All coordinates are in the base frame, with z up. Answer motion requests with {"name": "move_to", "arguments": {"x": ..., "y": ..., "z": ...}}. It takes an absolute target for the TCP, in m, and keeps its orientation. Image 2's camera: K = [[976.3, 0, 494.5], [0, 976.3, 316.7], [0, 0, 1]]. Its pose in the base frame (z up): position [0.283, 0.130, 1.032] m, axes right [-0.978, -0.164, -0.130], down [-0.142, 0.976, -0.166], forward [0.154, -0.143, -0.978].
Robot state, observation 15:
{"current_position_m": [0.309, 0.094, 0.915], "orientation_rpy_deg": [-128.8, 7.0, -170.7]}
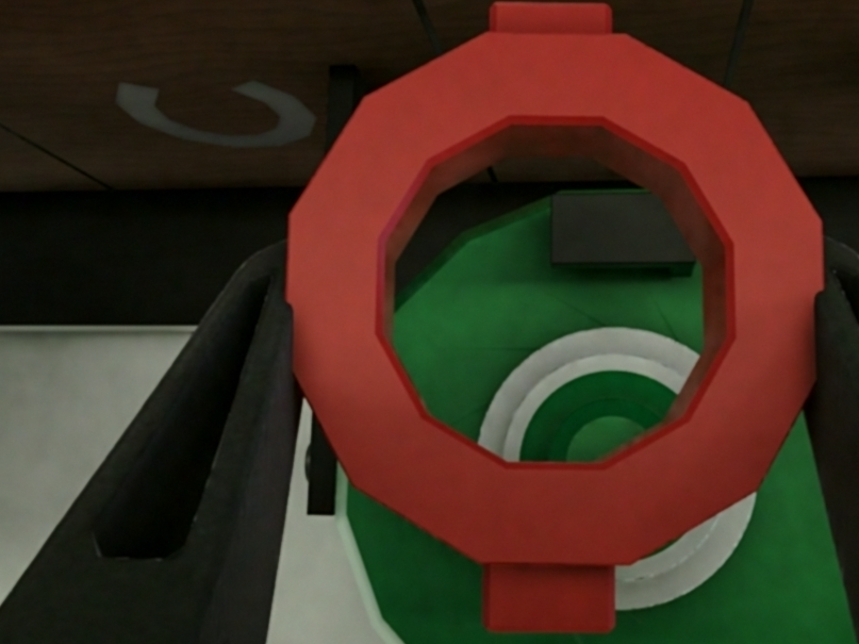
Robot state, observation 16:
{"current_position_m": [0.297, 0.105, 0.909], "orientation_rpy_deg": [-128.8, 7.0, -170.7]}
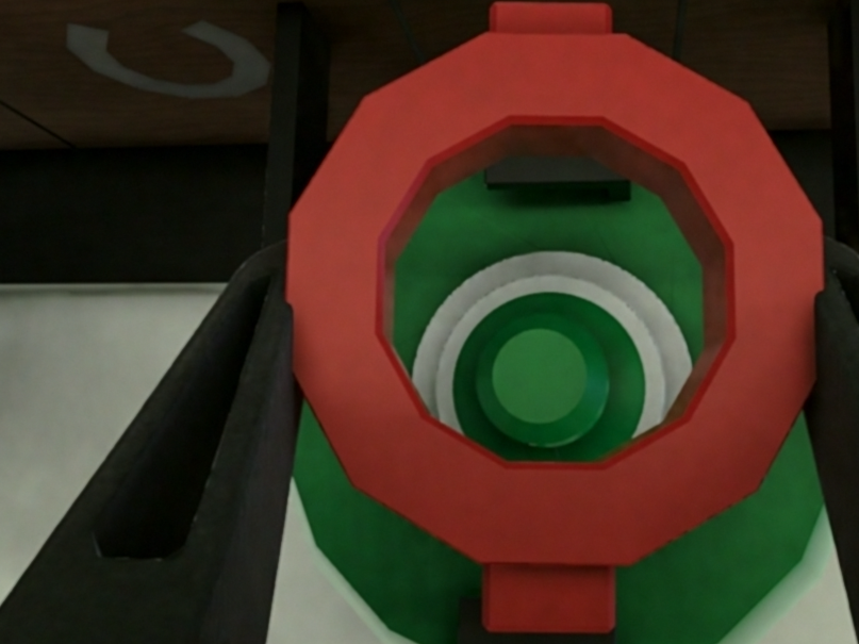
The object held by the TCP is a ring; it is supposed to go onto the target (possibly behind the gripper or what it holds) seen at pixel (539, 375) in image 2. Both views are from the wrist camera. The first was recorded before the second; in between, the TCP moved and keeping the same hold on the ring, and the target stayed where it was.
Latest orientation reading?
[-128.8, 7.0, -170.7]
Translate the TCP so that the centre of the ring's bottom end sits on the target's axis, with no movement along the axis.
{"name": "move_to", "arguments": {"x": 0.299, "y": 0.112, "z": 0.909}}
